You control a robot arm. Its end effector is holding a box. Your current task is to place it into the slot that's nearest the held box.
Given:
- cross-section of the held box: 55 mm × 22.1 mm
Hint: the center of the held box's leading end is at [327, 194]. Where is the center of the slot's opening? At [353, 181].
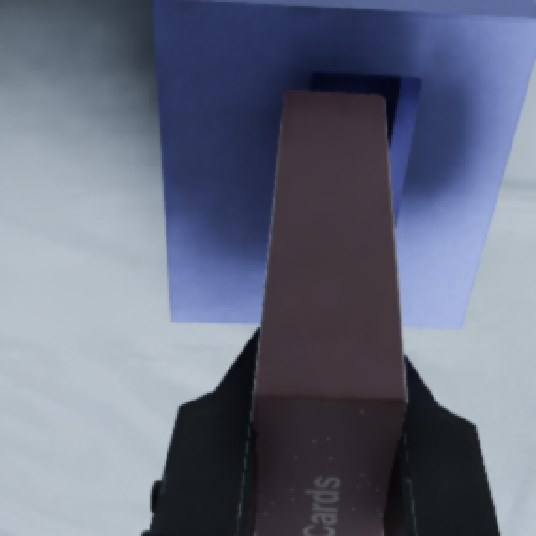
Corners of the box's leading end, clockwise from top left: [284, 88], [385, 93], [363, 283], [279, 279]
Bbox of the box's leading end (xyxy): [279, 88, 385, 283]
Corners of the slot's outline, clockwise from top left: [311, 72], [422, 77], [388, 271], [295, 268]
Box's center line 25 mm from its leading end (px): [326, 260]
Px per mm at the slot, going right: 4.0
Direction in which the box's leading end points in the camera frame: [0.03, -0.68, 0.73]
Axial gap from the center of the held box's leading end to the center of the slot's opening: 9.3 mm
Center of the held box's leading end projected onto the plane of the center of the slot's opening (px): [325, 173]
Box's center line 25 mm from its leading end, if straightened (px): [334, 261]

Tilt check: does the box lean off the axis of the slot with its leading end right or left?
Right

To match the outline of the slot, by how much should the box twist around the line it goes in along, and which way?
Clockwise, 2°.

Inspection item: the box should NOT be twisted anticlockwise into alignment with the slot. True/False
True

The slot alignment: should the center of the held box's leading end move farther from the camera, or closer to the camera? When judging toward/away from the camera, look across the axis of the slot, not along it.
Farther

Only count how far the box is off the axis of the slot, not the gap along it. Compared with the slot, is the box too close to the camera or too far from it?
Too close

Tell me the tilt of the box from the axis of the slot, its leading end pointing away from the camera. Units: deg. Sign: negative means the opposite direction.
+1

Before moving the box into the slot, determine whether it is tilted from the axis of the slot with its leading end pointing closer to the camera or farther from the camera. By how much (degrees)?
1° farther
